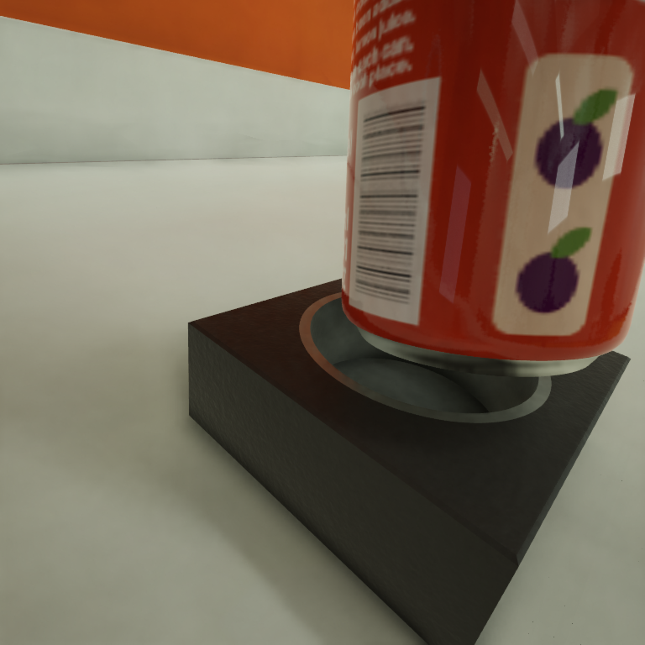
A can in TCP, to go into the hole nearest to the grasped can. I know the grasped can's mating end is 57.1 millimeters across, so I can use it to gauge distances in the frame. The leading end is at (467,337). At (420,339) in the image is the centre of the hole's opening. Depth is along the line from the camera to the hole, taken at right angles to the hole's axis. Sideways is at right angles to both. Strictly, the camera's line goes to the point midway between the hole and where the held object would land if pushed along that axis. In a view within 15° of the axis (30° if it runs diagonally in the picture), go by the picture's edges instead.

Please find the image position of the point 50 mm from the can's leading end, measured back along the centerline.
(497,90)
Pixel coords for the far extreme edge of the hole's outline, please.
(436,301)
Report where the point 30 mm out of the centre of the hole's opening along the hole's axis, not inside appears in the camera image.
(452,226)
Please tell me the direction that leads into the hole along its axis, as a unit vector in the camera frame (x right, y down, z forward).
[-0.14, 0.88, 0.46]
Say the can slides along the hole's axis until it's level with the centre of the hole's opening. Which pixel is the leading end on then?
(456,371)
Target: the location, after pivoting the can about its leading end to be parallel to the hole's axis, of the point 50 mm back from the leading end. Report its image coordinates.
(553,83)
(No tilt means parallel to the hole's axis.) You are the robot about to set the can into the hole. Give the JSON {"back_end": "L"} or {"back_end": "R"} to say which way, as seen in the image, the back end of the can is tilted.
{"back_end": "L"}
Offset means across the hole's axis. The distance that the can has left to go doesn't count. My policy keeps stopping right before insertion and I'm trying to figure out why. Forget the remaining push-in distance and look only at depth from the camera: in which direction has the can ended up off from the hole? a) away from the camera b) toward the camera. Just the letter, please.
b
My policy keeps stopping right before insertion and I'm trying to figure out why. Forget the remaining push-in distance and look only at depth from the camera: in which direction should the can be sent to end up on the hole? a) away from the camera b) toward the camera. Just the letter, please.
a
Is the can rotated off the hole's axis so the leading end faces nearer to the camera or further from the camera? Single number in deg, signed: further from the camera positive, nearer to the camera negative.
-10
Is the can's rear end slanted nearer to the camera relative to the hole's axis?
no
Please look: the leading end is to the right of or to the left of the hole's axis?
right
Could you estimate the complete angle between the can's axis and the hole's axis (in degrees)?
14°
